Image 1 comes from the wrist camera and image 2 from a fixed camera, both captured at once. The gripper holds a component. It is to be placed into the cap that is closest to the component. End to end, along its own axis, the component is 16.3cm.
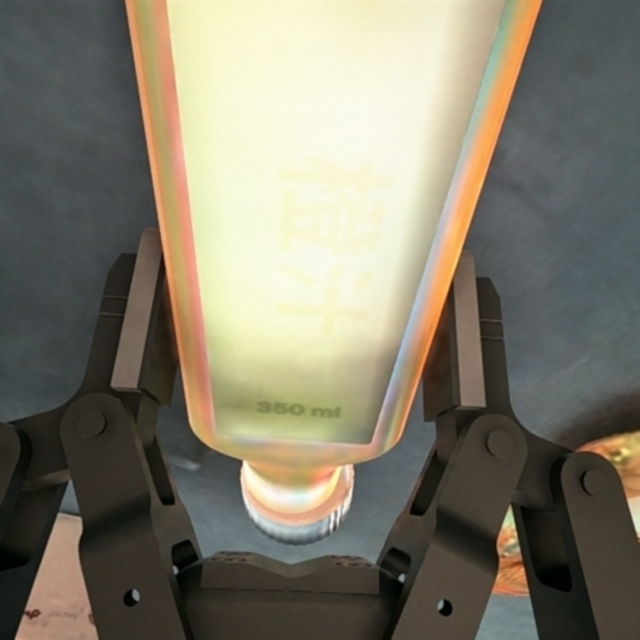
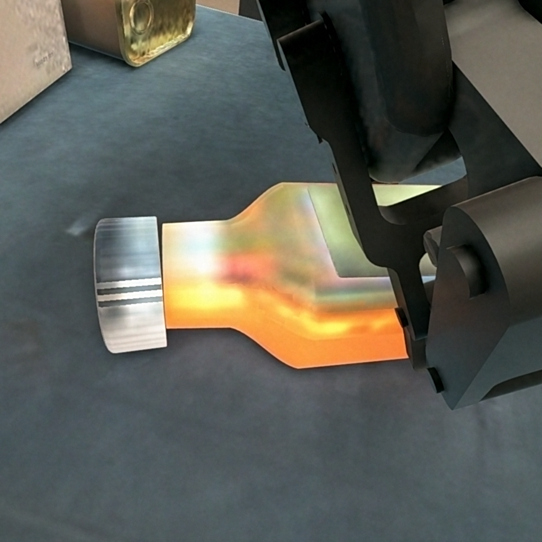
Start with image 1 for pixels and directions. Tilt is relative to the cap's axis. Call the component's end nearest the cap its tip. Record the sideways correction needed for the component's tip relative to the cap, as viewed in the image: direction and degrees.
Right, 3°
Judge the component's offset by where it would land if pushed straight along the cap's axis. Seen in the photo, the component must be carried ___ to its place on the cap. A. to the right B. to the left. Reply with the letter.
A
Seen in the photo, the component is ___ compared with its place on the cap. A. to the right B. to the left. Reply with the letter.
B
